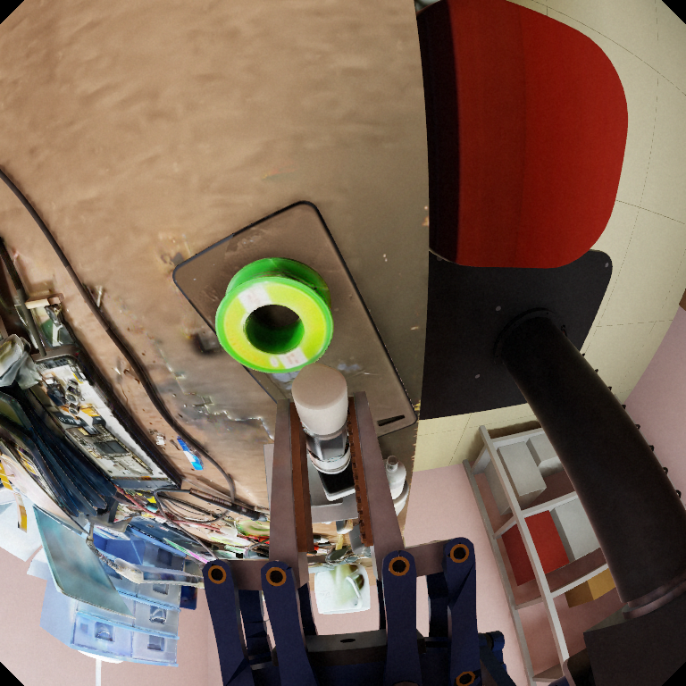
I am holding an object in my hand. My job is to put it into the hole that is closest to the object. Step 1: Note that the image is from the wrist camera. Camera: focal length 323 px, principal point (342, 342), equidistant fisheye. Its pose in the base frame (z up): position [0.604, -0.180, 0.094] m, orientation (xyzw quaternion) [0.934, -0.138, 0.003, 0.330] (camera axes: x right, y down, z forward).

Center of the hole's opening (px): (320, 479)
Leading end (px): (337, 475)
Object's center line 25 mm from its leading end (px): (333, 455)
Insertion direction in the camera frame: [0.03, 0.45, 0.89]
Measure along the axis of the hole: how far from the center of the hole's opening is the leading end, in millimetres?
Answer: Unclear when looking along the axis: probably 0 to 11 mm. A side view would settle it.
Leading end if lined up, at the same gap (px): (318, 479)
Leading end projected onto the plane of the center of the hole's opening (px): (337, 475)
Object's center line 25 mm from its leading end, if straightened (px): (334, 471)
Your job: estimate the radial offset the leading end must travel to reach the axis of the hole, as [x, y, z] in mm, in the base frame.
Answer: [-9.5, 1.2, 1.1]
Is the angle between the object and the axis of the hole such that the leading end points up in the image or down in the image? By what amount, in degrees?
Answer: 17.2 degrees down
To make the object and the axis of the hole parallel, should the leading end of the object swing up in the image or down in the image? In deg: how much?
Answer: 17.2 degrees up
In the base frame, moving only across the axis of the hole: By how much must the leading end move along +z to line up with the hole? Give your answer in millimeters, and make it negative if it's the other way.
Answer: 1.1
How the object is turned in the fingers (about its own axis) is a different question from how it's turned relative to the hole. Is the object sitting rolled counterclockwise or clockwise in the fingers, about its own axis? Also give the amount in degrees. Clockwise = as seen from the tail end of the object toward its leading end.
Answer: 14.2 degrees counterclockwise
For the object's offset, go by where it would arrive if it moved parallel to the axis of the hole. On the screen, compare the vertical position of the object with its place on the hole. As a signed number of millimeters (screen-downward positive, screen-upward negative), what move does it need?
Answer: +2.4 mm
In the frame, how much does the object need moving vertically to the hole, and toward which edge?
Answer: 2.4 mm, toward the bottom edge
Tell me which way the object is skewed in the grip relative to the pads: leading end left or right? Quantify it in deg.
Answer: 0.2 degrees right
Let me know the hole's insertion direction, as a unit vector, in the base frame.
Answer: [-0.17, -0.89, -0.42]
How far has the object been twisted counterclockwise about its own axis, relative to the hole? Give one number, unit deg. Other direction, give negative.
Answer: 12.7
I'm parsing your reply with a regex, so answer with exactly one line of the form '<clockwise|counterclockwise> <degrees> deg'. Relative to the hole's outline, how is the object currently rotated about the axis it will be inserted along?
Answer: counterclockwise 12.7 deg
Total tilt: 17.3 degrees
